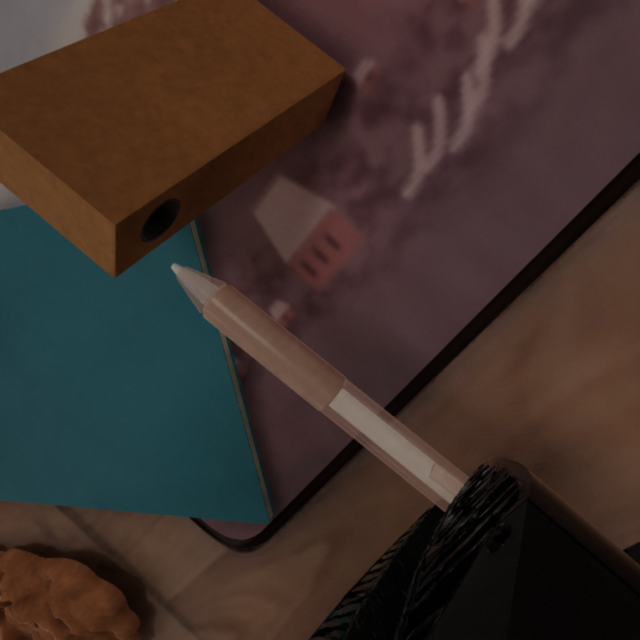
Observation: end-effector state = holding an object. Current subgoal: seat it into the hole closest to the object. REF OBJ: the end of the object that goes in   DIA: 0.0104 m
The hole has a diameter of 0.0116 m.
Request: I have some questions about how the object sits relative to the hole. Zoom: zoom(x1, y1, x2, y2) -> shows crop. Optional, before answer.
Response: zoom(120, 190, 320, 390)
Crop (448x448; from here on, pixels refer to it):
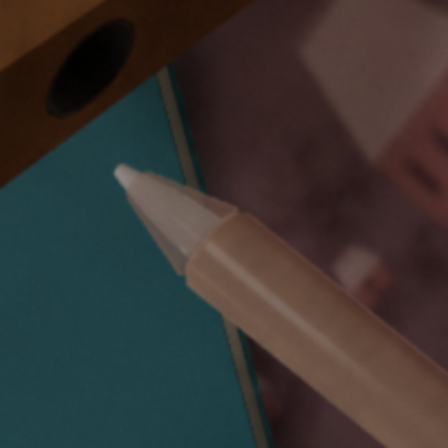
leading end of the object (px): (118,168)
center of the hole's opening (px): (91,69)
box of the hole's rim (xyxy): [50, 24, 130, 112]
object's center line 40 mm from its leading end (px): (400,395)
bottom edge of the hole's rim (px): (55,110)
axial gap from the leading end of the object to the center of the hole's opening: 7 mm
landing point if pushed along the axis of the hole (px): (72,131)
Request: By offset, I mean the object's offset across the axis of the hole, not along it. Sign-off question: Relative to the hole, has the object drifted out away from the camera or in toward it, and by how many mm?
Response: Out away from the camera, 7 mm
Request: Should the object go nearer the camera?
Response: Yes
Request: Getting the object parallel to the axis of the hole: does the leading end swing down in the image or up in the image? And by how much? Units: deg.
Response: up, 0.9 degrees
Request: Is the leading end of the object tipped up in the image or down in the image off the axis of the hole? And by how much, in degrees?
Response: down, 0.9 degrees
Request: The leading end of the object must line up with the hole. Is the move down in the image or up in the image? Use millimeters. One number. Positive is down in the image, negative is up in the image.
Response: -6
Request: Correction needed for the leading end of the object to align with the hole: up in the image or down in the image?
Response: up
